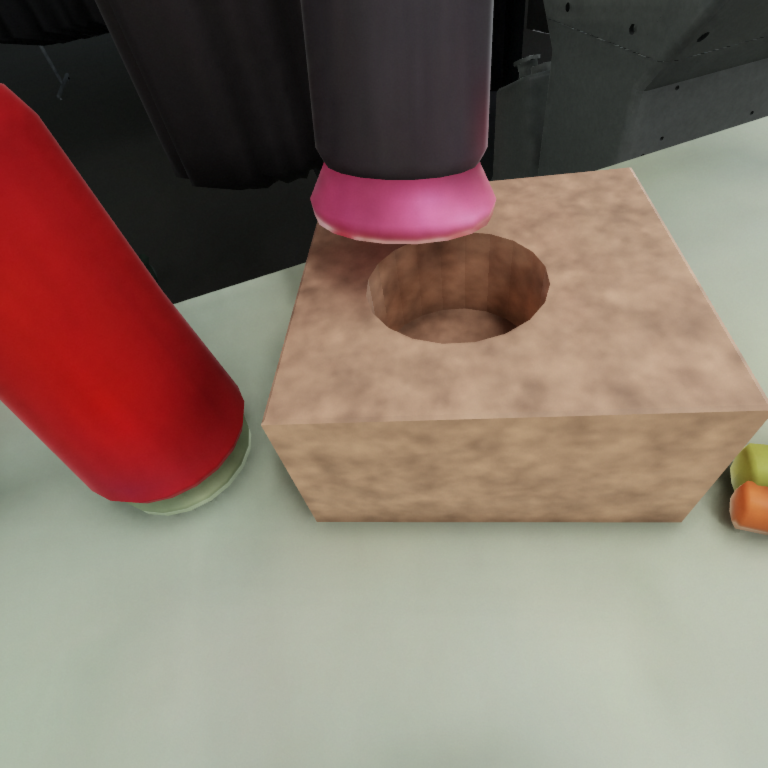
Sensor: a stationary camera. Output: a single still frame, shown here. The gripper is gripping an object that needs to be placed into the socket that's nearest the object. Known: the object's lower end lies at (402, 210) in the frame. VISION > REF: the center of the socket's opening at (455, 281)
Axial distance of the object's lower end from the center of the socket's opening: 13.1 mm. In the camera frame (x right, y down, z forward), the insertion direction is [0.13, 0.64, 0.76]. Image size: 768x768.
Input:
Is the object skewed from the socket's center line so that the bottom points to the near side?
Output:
yes
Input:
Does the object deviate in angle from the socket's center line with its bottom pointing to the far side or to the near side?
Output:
near side
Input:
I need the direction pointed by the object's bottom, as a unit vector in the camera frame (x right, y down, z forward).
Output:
[0.02, 0.78, 0.63]
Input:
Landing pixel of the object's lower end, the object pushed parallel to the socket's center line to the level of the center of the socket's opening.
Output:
(408, 259)
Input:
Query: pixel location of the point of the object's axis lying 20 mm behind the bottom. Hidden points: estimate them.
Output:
(403, 110)
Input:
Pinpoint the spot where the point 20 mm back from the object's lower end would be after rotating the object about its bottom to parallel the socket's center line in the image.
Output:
(392, 117)
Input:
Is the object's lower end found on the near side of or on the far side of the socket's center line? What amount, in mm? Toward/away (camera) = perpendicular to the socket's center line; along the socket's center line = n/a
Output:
far side, 11 mm
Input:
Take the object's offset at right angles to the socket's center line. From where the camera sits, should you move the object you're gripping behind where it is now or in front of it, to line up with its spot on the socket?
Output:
In front
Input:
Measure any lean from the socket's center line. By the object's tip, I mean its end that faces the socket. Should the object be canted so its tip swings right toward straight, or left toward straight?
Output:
Right
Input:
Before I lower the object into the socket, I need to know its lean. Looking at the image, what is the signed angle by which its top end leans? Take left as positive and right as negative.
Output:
-6°
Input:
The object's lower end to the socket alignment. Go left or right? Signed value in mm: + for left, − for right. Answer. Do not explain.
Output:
-11
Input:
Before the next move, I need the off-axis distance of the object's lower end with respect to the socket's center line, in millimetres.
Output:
15 mm
